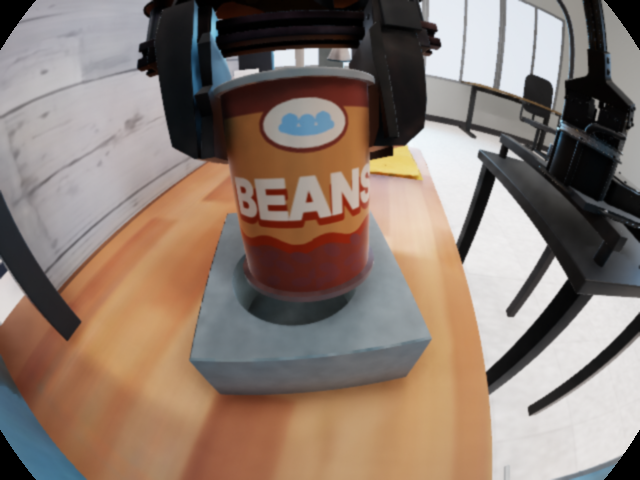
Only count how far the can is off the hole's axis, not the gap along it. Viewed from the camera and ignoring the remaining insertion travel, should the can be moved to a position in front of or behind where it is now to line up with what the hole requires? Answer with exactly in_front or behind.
in_front

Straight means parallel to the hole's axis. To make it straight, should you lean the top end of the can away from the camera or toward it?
toward

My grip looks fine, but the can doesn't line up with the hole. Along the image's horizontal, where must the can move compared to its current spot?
To the left of it.

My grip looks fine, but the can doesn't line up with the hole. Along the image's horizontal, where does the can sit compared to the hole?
To the right of it.

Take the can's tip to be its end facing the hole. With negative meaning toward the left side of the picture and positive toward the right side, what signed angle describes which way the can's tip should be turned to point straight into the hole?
-3°

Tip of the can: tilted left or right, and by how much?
Right by 3°
